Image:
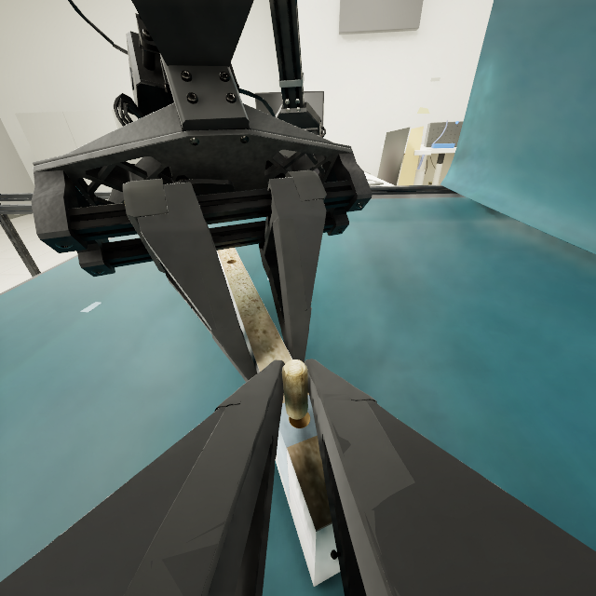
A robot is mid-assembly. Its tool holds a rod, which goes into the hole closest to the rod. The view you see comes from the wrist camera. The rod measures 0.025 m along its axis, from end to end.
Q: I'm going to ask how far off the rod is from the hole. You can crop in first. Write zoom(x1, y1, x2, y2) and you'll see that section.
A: zoom(220, 320, 350, 450)
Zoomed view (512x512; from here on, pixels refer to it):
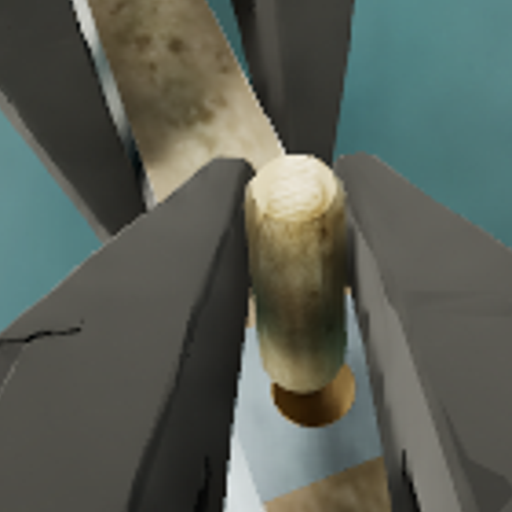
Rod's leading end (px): (303, 358)
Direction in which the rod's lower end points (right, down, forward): [0.03, 0.79, 0.61]
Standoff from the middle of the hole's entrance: 4.8 mm
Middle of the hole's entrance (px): (313, 387)
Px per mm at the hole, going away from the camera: 9.6
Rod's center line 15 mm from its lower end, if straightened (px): (298, 245)
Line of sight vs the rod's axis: 29°

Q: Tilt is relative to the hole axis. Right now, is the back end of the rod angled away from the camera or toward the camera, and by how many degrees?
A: Toward the camera, 6 degrees

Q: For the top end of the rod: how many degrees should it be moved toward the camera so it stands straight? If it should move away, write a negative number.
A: -6°
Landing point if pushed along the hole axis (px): (304, 390)
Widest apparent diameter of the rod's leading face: 86 px
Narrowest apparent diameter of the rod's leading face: 81 px

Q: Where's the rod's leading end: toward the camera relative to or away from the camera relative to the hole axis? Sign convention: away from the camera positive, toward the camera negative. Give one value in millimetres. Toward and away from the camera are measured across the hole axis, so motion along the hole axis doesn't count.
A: -0.3
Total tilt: 6°
